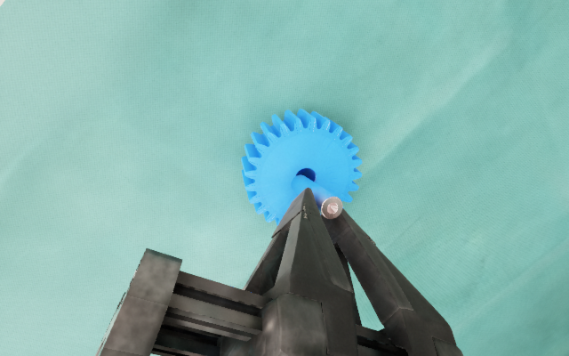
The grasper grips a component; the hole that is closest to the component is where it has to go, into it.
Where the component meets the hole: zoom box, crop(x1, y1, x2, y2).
crop(230, 150, 330, 250)
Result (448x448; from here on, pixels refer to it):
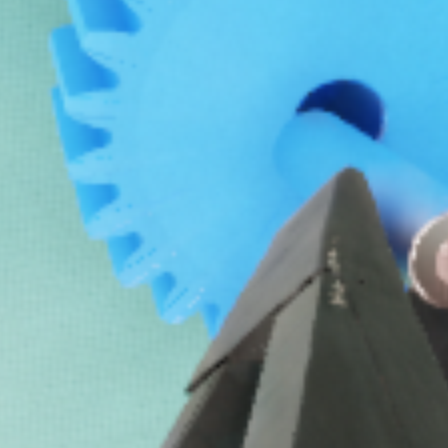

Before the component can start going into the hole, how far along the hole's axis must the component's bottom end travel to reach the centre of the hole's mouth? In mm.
6 mm

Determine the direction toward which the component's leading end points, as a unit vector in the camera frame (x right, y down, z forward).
[-0.28, -0.23, 0.93]

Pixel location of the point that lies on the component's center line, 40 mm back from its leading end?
(423, 232)

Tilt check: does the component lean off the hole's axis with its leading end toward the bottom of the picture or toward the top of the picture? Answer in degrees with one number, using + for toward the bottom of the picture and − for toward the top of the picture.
9

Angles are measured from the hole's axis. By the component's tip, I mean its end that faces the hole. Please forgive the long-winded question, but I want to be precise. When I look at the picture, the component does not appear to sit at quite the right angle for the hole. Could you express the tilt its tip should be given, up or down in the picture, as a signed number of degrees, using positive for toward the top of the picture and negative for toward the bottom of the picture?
+9°

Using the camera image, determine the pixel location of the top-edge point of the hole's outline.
(341, 82)

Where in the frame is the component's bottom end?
(311, 150)

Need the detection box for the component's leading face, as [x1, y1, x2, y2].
[272, 109, 350, 190]

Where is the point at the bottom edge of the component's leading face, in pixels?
(313, 190)

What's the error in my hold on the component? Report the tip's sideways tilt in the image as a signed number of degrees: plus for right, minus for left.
-5°

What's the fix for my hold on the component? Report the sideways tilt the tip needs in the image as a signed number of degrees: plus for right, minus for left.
5°

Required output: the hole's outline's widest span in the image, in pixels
92 px

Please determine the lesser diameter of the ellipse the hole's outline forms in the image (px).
81 px

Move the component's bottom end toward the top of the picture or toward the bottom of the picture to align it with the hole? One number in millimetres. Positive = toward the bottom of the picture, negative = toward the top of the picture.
-1

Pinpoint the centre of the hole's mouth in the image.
(339, 125)

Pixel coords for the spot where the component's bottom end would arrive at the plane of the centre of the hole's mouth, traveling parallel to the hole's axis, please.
(301, 133)
